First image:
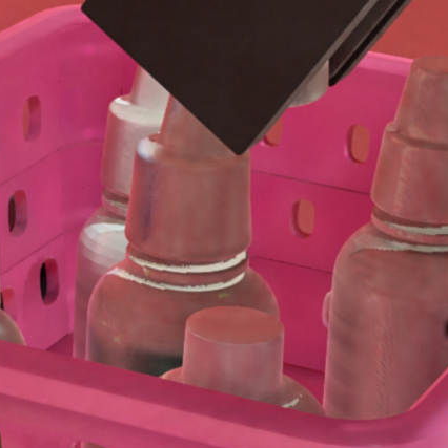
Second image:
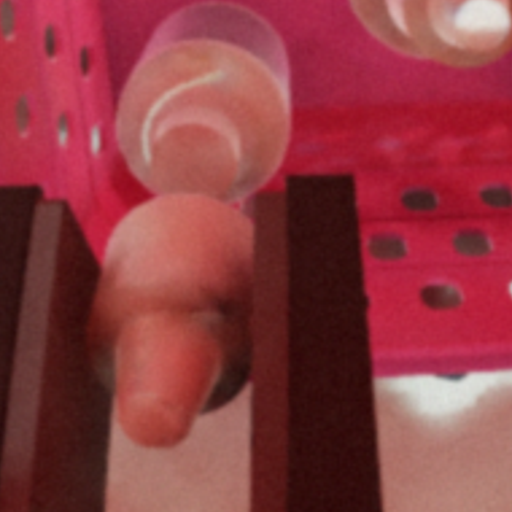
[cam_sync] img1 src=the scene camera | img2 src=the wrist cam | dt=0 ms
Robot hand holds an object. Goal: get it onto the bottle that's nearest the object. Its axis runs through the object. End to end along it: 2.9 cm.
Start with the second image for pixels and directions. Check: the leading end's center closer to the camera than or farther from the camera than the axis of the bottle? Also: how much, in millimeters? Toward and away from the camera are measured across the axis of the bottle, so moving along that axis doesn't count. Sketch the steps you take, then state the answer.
The second image: leading end at [188, 267], bottle at [192, 165]
The first image: leading end at [253, 85], bottle at [235, 324]
Let g be the gap along the axis, d the offset away from the second image's camera, and s the offset to the right in the second image
s ≈ 2.4 mm
In the second image it looks 11.9 mm out along the axis: 0.4 g + 0.92 d - 0.02 s = 11.9
In the first image it looks 32.3 mm out along the axis: 0.92 g - 0.24 d + 0.3 s = 32.3
Solving: g = 33.9 mm, d = -1.7 mm
Answer: Closer, 1.7 mm
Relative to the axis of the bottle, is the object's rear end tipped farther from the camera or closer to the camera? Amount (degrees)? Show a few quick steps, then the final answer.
Leading end at [188, 267]
20 mm back along its center line: [166, 367]
If it were straight, that would be at [168, 364]
The difference has a component of 3.3 px farther from the camera
At about 8.01 px/mm, that's 3.3 / 8.01 = 0.4 mm
Its rear end leans asin(0.4 / 20) = 1° that way, so its leading end points closer to the camera
Answer: Farther, 1°
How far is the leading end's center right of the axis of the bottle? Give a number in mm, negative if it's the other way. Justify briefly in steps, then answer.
Leading end at [188, 267], bottle at [192, 165]
Gap along the axis ≈ 33.8 mm
Pushed straight on, it lands at [210, 159]
Its miss has a component of 15.8 px right
Scale that way ≈ 6.51 px/mm
Offset = 15.8 / 6.51 = 2.4 mm
Answer: 2.4
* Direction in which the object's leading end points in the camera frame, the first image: [-0.07, 0.93, 0.37]
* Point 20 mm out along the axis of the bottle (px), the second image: [178, 223]
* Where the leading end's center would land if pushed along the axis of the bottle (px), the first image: [237, 316]
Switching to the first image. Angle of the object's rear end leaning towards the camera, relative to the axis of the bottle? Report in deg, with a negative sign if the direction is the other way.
1
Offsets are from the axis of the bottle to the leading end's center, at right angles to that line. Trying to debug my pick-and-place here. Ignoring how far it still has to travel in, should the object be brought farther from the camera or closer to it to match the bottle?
Closer
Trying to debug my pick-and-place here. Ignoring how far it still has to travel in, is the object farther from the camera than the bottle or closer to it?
Farther
